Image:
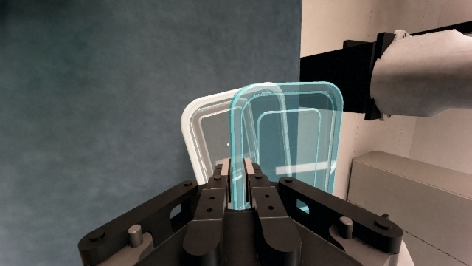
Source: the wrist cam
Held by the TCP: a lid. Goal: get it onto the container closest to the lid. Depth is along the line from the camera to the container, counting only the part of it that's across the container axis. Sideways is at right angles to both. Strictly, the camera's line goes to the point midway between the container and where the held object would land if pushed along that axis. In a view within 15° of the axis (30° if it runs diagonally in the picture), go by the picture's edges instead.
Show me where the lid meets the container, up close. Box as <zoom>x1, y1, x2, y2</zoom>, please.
<zoom>150, 26, 390, 266</zoom>
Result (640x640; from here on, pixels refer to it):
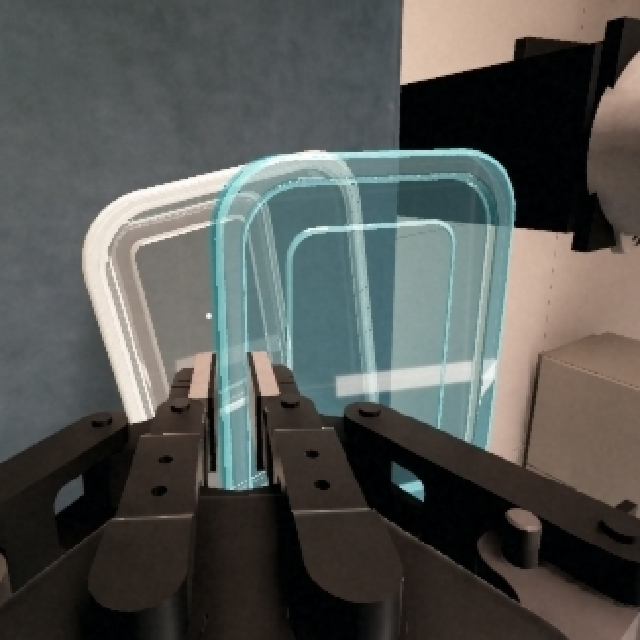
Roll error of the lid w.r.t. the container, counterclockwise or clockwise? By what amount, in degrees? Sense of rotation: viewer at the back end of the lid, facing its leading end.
Clockwise, 10 degrees
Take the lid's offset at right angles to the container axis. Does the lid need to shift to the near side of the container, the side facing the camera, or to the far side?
near
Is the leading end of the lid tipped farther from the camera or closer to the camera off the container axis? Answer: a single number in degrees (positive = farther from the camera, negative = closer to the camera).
+9
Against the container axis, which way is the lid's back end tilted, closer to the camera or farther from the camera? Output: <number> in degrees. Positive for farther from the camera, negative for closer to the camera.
-9
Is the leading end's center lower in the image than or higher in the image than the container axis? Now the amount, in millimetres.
Higher, 20 mm
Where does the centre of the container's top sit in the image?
(262, 350)
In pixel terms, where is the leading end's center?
(362, 347)
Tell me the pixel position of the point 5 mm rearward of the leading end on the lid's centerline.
(369, 351)
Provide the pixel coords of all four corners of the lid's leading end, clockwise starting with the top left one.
(205, 156), (505, 147), (469, 478), (223, 540)
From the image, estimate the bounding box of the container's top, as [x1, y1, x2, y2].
[86, 154, 379, 535]
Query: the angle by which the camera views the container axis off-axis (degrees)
37 degrees
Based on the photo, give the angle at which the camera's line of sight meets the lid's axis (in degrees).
38 degrees
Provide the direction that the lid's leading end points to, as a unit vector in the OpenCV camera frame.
[-0.27, -0.23, 0.93]
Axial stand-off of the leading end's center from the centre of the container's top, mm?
23 mm
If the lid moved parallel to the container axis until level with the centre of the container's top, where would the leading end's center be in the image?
(325, 329)
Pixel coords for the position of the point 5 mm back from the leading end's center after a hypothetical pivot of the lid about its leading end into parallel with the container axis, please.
(371, 351)
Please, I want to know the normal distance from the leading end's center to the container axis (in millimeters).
32 mm
